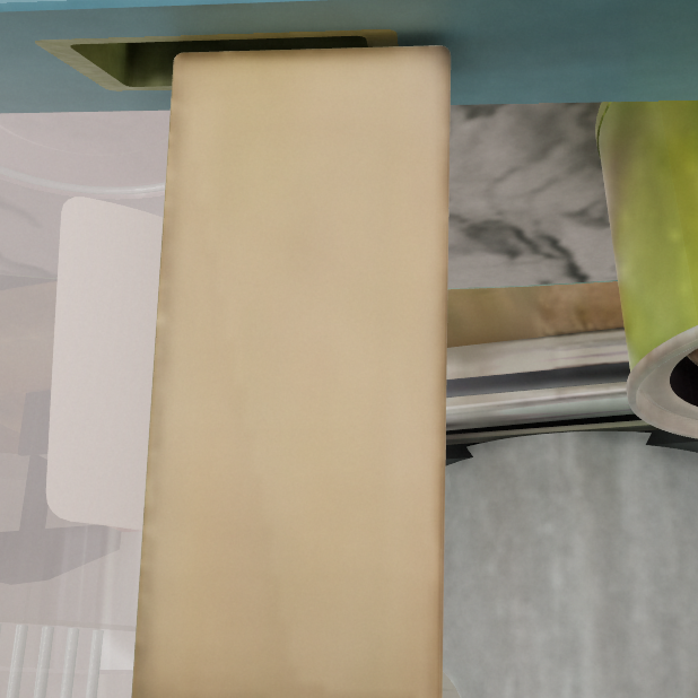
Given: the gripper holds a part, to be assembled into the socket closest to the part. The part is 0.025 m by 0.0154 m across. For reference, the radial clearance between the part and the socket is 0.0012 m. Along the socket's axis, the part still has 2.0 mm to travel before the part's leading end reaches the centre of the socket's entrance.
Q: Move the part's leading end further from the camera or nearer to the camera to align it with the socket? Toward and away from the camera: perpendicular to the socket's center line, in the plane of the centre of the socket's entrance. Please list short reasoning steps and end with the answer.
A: Leading end at (318, 79), socket at (232, 64)
Gap along the axis ≈ 2.0 mm
Pushed straight in, it lands at (318, 59)
Its miss has a component of 6.4 px nearer to the camera
Scale that way ≈ 2.52 px/mm
Offset = 6.4 / 2.52 = 2.5 mm
=> Further
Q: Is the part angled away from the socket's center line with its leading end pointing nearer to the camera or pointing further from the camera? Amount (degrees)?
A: Further, 10°
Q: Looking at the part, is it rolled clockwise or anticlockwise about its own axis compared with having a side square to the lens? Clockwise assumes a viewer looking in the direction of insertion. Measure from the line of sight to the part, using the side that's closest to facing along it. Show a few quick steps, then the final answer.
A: Across its leading end, its midline runs from (193, 82) to (450, 76)
Square to the camera, that would run from (189, 75) to (448, 83)
So it's rolled about 8° anticlockwise
=> Anticlockwise
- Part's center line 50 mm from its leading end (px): (297, 619)
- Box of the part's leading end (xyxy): [171, 41, 451, 110]
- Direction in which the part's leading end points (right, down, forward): [0.04, -0.98, 0.17]
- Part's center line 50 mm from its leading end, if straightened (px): (312, 597)
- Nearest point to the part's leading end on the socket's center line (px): (232, 84)
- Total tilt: 10°
